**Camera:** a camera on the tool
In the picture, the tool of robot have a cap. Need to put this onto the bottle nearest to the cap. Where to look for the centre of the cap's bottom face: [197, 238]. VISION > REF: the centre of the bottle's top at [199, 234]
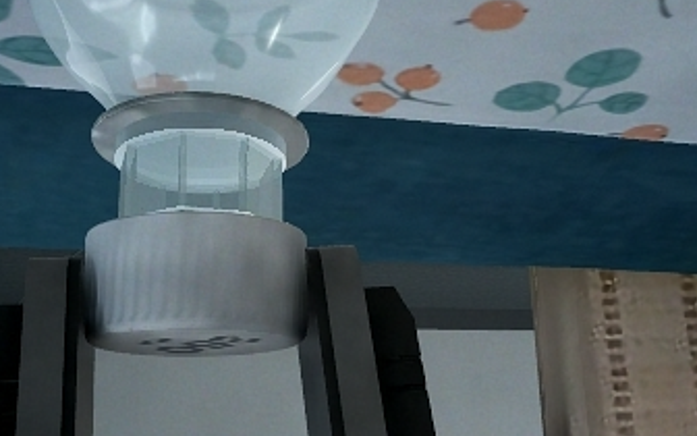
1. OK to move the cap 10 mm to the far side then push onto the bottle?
Not yet. Swing the cap's tail end 5 degrees to the near side, pivoting on its leading end. Then make that move, and push it straight on.
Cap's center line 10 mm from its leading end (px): [197, 310]
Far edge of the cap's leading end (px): [197, 261]
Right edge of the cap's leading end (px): [305, 239]
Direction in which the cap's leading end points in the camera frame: [-0.03, -0.97, 0.24]
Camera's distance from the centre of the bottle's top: 15.3 cm
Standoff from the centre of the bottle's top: 4 mm
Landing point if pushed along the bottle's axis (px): [198, 211]
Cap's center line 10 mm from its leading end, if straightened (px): [196, 309]
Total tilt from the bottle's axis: 5 degrees
